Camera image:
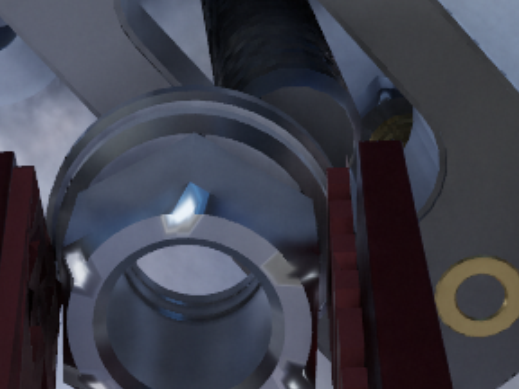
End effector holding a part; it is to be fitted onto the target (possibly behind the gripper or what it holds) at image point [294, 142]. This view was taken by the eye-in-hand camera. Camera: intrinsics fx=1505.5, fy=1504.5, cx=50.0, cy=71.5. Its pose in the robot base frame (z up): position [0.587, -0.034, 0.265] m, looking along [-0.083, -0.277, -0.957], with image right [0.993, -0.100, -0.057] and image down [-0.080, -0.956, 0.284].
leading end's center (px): [195, 229]
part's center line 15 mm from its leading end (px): [191, 284]
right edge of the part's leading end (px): [346, 206]
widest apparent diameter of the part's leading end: 301 px
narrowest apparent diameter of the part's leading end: 279 px
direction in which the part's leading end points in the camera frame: [0.12, -0.26, 0.96]
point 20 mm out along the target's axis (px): [315, 212]
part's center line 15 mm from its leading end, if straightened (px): [201, 288]
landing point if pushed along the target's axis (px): [195, 219]
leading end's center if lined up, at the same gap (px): [297, 151]

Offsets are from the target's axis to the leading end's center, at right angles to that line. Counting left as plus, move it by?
-12.0 mm

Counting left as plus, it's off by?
12.0 mm

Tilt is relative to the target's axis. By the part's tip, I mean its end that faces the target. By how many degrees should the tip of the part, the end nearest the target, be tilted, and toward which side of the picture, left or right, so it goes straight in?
3° to the left

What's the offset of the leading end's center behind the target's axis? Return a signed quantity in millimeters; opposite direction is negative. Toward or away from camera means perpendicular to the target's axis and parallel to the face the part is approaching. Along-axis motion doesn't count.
6.7

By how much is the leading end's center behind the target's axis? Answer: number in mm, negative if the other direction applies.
6.7

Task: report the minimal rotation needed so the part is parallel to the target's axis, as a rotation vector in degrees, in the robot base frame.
[2, 4, 0]

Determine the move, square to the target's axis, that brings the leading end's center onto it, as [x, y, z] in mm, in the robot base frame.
[11.2, 8.0, 0.0]

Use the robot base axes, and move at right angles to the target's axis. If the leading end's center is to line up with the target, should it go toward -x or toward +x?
+x

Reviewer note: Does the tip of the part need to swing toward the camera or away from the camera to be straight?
The tip needs to swing 2° toward the camera.

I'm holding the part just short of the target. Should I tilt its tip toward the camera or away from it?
Toward the camera.
